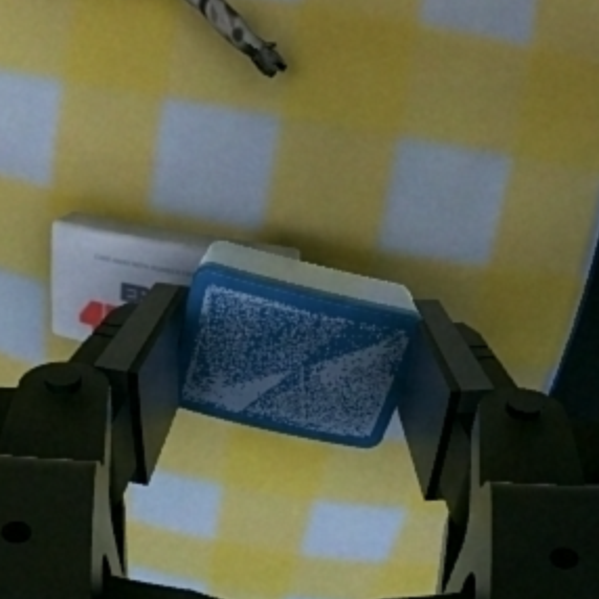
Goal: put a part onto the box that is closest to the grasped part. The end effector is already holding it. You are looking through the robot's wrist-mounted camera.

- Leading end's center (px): (294, 325)
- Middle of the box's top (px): (164, 305)
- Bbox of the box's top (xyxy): [49, 219, 301, 381]
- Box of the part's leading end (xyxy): [186, 236, 408, 400]
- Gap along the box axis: 6.1 mm
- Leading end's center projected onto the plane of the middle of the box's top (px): (294, 313)
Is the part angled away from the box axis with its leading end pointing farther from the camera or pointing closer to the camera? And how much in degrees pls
0 degrees
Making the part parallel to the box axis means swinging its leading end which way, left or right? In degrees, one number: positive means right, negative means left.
0
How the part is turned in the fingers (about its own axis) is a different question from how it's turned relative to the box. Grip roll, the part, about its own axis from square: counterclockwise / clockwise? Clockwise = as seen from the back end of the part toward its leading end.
Clockwise
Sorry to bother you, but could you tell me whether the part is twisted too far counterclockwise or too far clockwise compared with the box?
Clockwise
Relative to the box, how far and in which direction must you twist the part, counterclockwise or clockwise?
Twist it 7° counterclockwise.
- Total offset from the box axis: 30.0 mm
